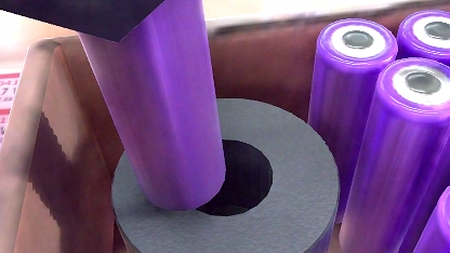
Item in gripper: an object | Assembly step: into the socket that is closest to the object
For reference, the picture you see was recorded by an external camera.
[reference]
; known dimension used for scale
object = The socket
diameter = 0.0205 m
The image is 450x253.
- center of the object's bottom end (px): (183, 175)
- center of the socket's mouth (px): (224, 175)
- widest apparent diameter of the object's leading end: 86 px
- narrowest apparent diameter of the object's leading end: 70 px
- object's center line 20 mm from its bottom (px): (166, 113)
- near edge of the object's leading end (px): (187, 213)
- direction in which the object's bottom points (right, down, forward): [0.07, 0.60, 0.79]
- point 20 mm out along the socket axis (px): (219, 109)
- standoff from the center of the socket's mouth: 2 mm
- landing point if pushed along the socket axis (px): (184, 182)
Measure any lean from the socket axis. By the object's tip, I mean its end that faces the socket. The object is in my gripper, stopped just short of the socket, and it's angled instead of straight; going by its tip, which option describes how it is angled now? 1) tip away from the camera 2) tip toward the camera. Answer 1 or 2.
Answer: 1
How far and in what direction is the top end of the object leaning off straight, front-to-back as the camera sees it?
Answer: 3° toward the camera
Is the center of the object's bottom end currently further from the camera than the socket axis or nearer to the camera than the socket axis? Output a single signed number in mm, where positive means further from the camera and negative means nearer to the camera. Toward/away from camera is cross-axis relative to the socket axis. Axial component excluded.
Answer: 0
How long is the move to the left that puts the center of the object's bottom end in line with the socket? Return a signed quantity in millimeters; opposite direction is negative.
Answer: -9
